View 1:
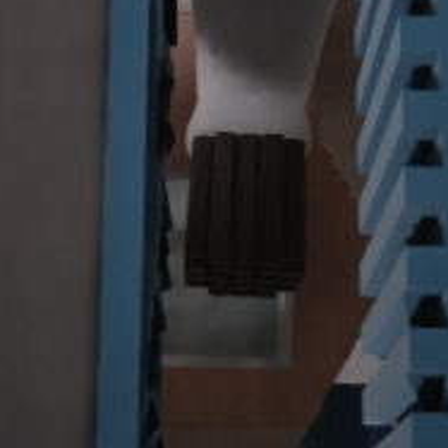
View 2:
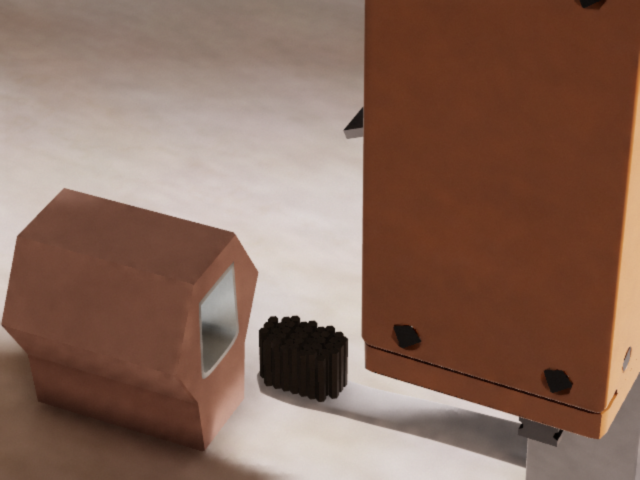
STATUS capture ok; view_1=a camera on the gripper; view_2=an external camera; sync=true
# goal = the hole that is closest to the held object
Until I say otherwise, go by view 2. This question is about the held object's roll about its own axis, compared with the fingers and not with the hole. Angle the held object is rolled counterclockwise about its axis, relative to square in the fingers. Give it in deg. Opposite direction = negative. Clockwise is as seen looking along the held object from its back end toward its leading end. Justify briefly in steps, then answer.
Across its leading end, its midline runs from (259, 322) to (260, 378)
Square in the fingers, that would run from (258, 322) to (261, 377)
So it's rolled about 2° clockwise
Final answer: -2

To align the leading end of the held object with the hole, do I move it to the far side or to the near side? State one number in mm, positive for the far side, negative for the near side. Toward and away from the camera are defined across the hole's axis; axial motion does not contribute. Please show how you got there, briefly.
Leading end at (260, 350), hole at (218, 321)
Gap along the axis ≈ 12.0 mm
Pushed straight in, it lands at (213, 337)
Its miss has a component of 1.1 px to the near side
Scale that way ≈ 1.67 px/mm
Offset = 1.1 / 1.67 = 0.7 mm
Final answer: 0.7

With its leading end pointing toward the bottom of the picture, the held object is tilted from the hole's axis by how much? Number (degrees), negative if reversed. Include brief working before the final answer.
Leading end at (260, 350)
50 mm back along its center line: (462, 410)
If it were straight, that would be at (463, 407)
The difference has a component of 2.7 px toward the bottom of the picture
At about 4.54 px/mm, that's 2.7 / 4.54 = 0.6 mm
Its back end leans asin(0.6 / 50) = 1° that way, so its leading end points toward the top of the picture
Final answer: -1

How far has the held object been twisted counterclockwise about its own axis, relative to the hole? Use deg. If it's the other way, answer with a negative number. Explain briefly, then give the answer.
Across its leading end, its midline runs from (259, 322) to (260, 378)
Matched to the hole, that would run from (259, 322) to (261, 377)
So it's rolled about 1° clockwise
Final answer: -1

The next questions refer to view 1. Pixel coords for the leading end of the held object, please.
(243, 225)

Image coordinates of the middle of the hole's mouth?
(216, 266)

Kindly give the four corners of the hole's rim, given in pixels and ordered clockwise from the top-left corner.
(146, 178), (288, 180), (288, 357), (141, 354)

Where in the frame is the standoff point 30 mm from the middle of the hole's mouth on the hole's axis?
(215, 210)

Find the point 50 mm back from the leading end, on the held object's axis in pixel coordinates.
(257, 90)

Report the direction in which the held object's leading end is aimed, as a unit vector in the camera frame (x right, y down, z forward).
[0.01, 0.32, 0.95]

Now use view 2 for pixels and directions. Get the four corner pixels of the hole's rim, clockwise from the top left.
(233, 266), (237, 335), (204, 377), (199, 307)

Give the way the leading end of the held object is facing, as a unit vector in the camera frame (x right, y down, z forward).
[-0.90, -0.25, 0.35]

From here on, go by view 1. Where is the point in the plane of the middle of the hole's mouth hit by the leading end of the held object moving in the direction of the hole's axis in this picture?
(242, 246)

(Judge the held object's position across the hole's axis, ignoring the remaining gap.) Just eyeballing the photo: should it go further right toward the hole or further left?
It should go further left.

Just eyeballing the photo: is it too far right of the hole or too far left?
It's too far right.

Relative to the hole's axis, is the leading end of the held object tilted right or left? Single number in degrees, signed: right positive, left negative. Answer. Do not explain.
0
